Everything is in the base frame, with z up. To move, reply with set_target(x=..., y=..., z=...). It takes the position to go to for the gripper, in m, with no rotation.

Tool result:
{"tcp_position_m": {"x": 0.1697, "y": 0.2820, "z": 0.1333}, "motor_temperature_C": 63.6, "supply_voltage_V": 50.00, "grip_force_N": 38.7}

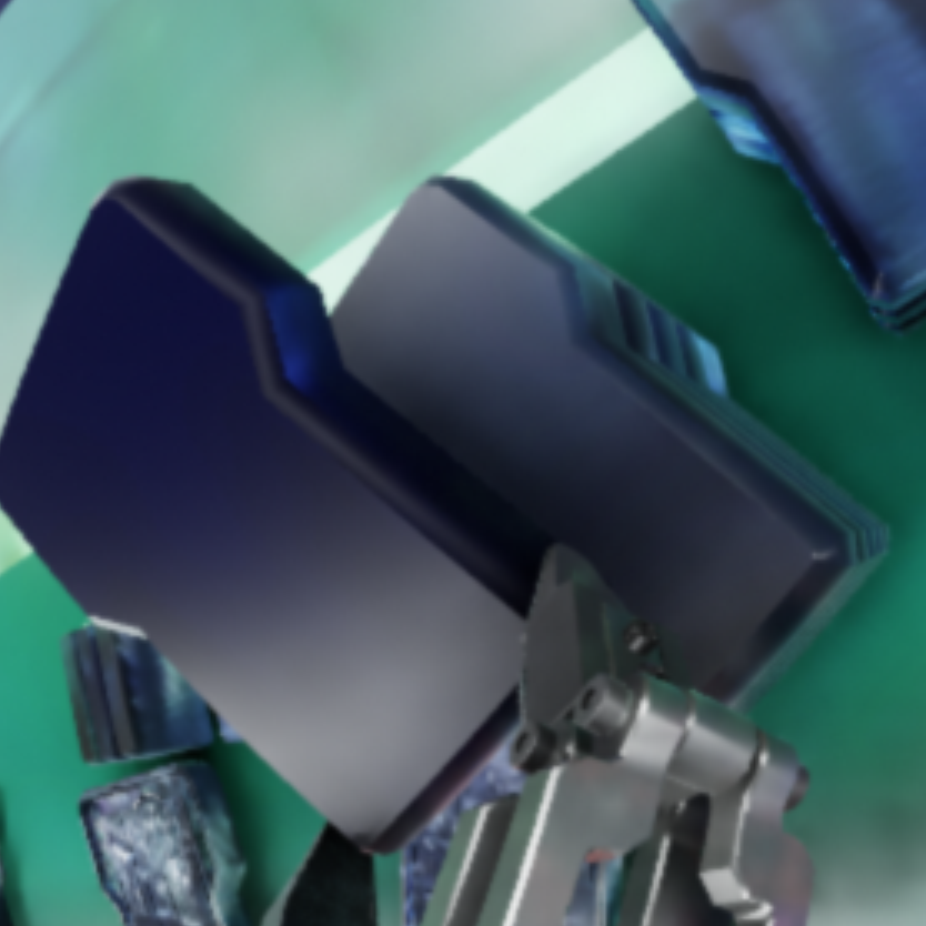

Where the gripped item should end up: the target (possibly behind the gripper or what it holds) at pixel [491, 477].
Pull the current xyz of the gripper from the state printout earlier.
{"x": 0.1697, "y": 0.2820, "z": 0.1333}

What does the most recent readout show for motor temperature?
63.6 C

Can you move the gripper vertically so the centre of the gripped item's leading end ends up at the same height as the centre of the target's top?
set_target(x=0.1697, y=0.2820, z=0.1072)
